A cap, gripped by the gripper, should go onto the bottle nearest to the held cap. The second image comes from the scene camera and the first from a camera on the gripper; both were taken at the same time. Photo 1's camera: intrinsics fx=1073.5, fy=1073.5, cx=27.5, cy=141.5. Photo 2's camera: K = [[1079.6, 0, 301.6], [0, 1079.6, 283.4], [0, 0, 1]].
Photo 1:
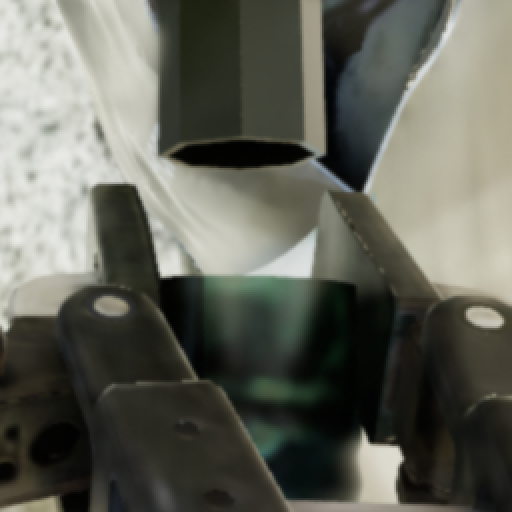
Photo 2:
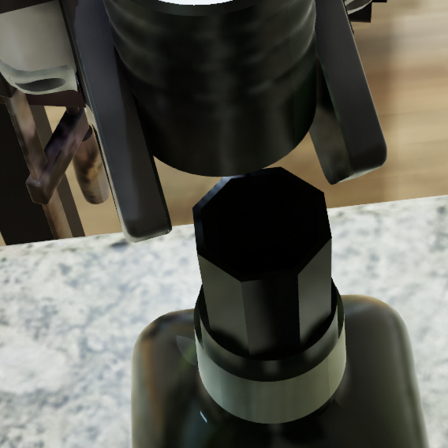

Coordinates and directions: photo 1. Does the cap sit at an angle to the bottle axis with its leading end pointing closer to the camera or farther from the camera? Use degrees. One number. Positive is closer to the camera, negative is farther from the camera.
0
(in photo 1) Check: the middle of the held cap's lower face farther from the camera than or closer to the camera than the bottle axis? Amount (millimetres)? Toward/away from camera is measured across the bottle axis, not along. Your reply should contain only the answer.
closer, 11 mm
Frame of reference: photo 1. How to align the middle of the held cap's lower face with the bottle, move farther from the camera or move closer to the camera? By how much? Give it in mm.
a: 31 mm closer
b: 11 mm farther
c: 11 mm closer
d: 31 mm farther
b
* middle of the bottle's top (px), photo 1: (240, 155)
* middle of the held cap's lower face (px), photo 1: (243, 285)
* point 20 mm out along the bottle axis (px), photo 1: (242, 284)
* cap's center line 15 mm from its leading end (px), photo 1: (245, 393)
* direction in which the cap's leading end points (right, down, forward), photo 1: [0.03, -0.98, 0.21]
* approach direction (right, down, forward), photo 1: [0.03, -0.98, 0.22]
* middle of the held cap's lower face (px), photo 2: (223, 102)
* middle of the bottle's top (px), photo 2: (261, 222)
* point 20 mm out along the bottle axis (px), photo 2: (255, 150)
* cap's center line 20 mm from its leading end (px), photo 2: (212, 12)
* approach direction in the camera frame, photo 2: [0.02, 0.53, 0.85]
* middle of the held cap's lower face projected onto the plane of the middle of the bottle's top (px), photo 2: (232, 180)
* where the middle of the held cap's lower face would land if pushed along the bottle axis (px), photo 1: (241, 139)
